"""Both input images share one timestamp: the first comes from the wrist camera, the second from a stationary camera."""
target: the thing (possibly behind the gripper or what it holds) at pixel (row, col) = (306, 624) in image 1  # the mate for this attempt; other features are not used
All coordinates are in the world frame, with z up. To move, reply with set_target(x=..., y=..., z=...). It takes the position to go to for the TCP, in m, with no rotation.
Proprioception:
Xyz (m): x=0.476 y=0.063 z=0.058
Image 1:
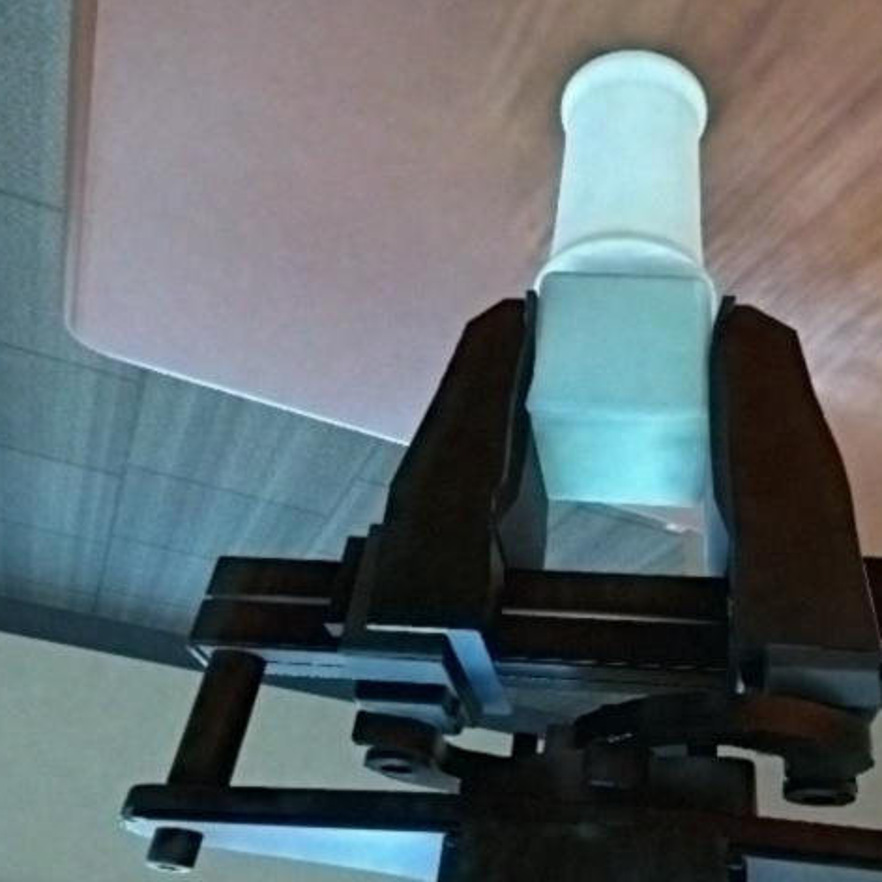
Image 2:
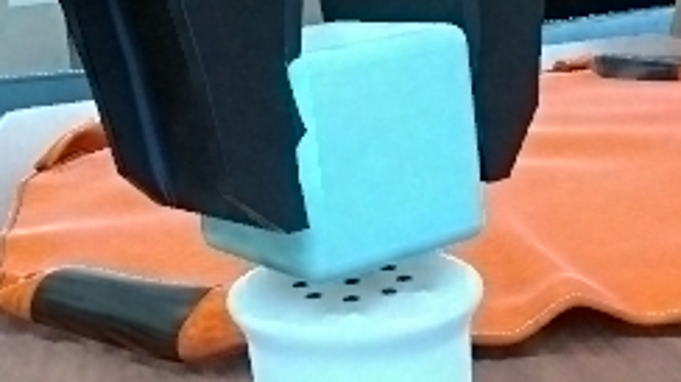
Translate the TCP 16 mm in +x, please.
set_target(x=0.492, y=0.063, z=0.058)
